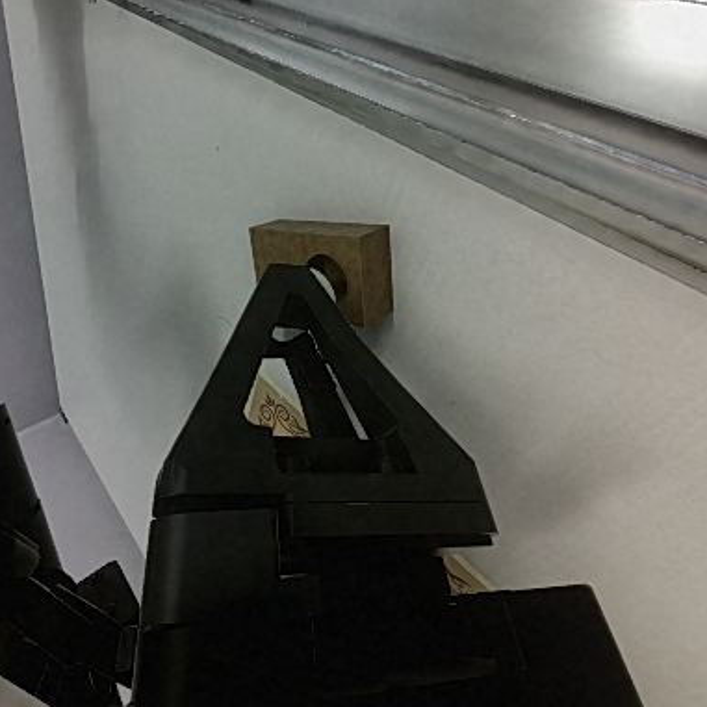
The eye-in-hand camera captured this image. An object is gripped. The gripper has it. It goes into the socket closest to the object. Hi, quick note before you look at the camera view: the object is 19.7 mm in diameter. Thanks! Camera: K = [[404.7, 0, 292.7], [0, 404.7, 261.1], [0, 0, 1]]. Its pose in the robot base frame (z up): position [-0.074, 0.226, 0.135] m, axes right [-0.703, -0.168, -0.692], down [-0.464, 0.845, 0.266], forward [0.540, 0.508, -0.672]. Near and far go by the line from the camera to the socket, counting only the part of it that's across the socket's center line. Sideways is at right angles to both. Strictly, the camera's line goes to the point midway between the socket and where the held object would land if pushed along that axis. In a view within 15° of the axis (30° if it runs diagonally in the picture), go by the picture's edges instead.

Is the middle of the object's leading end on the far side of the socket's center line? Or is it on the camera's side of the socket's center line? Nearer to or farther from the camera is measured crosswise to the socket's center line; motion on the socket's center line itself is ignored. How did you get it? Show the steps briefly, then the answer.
Leading end at (316, 293), socket at (325, 280)
Gap along the axis ≈ 11.4 mm
Pushed straight in, it lands at (335, 283)
Its miss has a component of 8.3 px towards the camera
Scale that way ≈ 1.84 px/mm
Offset = 8.3 / 1.84 = 4.5 mm
=> camera's side

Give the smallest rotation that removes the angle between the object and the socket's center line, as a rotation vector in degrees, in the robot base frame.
[7, -3, 0]

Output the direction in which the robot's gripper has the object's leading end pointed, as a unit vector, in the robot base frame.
[-0.06, -0.12, -0.99]

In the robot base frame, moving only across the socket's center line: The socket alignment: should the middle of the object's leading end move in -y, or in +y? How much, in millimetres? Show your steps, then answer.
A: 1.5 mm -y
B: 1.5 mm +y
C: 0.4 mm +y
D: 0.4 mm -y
Move down in the image ≈ -3.0 mm, along [-0.76, 0.64, 0.00]
Move away from the camera ≈ 4.5 mm, along [0.64, 0.76, 0.00]
y: -3.0 × 0.64 + 4.5 × 0.76 = 1.5 mm
=> B

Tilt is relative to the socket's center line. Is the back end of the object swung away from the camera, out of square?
Yes

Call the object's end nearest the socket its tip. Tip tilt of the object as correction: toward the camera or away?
As correction, the tip should be tilted 7° away from the camera.

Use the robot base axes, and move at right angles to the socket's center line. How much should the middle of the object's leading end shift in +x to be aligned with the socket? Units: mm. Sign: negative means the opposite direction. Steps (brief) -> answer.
Move down in the image ≈ -3.0 mm, along [-0.76, 0.64, 0.00]
Move away from the camera ≈ 4.5 mm, along [0.64, 0.76, 0.00]
x: -3.0 × -0.76 + 4.5 × 0.64 = 5.2 mm
=> 5.2
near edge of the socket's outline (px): (343, 271)
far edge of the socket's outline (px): (308, 288)
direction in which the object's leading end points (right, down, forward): [0.75, -0.34, 0.57]
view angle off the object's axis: 54°
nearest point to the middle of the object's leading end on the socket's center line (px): (305, 289)
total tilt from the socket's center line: 8°
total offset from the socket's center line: 5.4 mm
